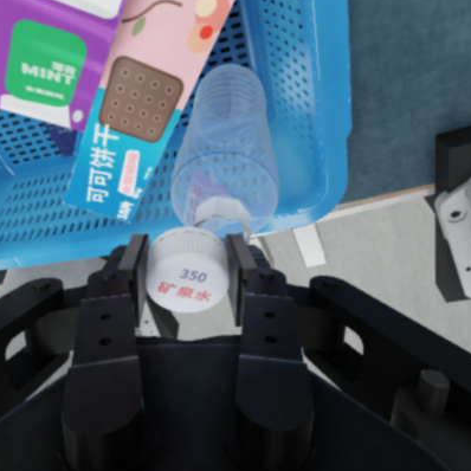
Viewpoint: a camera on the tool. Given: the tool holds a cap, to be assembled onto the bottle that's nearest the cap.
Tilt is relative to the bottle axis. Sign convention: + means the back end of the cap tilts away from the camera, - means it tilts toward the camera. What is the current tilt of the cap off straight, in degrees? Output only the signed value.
-2
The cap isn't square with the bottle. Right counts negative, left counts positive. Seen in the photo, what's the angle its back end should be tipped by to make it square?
7°
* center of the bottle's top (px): [221, 237]
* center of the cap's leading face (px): [187, 256]
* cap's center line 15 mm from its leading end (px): [187, 283]
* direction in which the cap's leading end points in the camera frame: [-0.04, -0.57, 0.82]
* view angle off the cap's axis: 43 degrees
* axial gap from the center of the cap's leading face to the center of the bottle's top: 13.1 mm
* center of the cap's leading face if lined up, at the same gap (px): [219, 258]
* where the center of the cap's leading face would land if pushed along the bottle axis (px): [190, 235]
